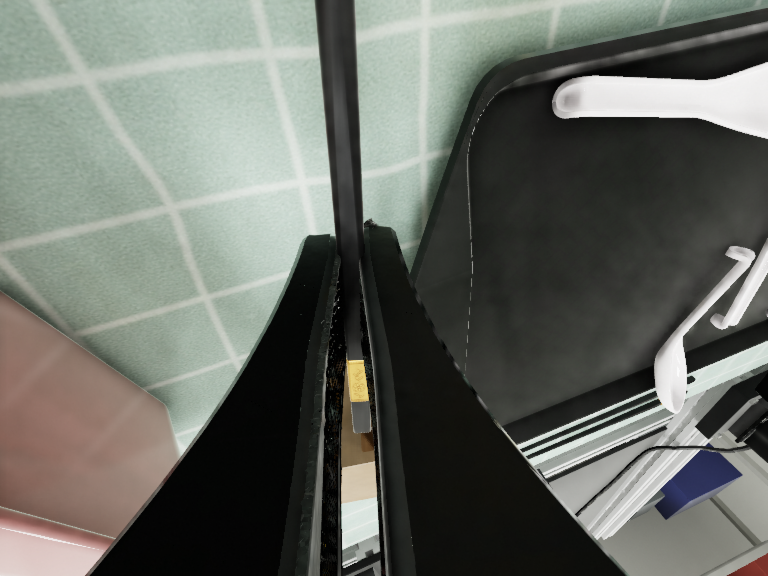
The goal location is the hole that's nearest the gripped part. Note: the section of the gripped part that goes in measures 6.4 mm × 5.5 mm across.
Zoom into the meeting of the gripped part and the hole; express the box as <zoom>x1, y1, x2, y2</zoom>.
<zoom>300, 400, 400, 500</zoom>
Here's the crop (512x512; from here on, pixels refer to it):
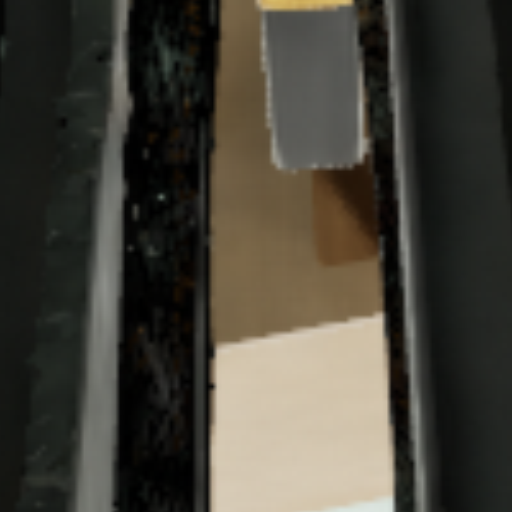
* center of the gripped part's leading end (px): [318, 124]
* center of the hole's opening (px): [362, 200]
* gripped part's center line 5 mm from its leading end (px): [315, 81]
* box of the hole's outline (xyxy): [310, 133, 417, 270]
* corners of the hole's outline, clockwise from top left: [310, 154], [408, 133], [417, 249], [315, 270]
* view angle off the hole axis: 28°
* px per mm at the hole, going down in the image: 15.5
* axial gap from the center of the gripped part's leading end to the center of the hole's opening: 9.9 mm
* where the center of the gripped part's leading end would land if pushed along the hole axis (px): [362, 189]
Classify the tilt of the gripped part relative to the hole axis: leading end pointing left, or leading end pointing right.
left
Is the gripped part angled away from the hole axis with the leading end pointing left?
yes
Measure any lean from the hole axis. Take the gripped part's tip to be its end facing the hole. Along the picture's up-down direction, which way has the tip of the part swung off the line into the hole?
Downward
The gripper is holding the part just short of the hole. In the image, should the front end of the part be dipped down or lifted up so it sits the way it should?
up
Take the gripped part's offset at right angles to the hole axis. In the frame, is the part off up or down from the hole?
up
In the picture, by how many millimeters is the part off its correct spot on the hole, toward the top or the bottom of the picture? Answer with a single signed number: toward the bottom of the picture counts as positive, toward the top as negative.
-0.7 mm
